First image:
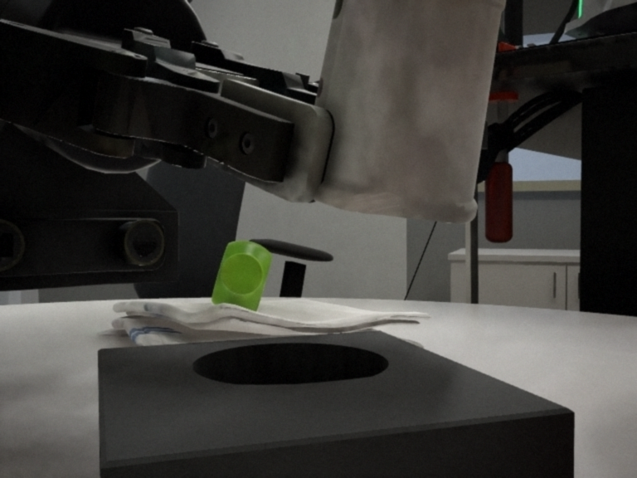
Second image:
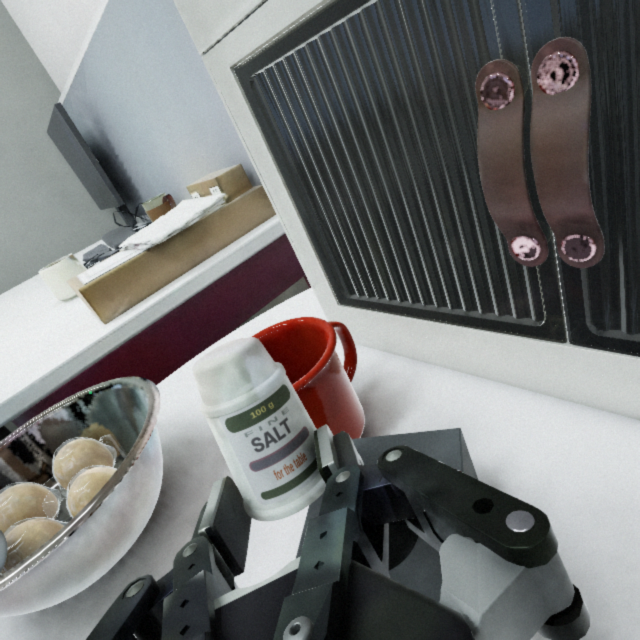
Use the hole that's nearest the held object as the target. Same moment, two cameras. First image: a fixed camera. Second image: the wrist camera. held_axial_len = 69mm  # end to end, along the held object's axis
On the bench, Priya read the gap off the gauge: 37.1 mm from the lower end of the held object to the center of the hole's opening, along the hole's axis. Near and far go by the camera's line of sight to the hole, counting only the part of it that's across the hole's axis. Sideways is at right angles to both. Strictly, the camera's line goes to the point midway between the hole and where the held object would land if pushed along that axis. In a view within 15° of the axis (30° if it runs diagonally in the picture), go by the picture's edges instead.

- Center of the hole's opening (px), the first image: (290, 361)
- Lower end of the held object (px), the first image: (383, 202)
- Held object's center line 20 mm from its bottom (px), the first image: (399, 121)
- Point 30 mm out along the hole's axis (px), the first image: (290, 233)
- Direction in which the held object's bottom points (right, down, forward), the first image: [-0.17, 0.95, 0.25]
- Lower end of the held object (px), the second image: (291, 483)
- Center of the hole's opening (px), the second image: (372, 523)
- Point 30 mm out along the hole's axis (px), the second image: (349, 484)
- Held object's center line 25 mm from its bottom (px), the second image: (267, 436)
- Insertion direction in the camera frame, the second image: [0.39, 0.79, 0.47]
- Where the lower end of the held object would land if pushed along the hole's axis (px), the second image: (324, 530)
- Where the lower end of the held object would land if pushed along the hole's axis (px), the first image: (383, 352)
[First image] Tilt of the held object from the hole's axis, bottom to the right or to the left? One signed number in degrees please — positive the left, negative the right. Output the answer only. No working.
10
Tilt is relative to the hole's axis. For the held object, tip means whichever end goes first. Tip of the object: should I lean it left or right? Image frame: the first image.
Right.
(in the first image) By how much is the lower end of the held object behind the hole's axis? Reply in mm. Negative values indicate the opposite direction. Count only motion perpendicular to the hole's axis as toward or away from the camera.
11.1
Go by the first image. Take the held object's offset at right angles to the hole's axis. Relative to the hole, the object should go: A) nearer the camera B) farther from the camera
A
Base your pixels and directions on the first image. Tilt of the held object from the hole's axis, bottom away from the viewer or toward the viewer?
Away
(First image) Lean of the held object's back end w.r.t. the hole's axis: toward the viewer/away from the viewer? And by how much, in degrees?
Toward, 12 degrees
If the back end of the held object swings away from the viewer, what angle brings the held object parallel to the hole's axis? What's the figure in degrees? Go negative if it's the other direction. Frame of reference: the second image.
-15
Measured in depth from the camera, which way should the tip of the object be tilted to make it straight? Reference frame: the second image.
Away from the camera
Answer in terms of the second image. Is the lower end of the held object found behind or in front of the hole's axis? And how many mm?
Behind, 13.8 mm
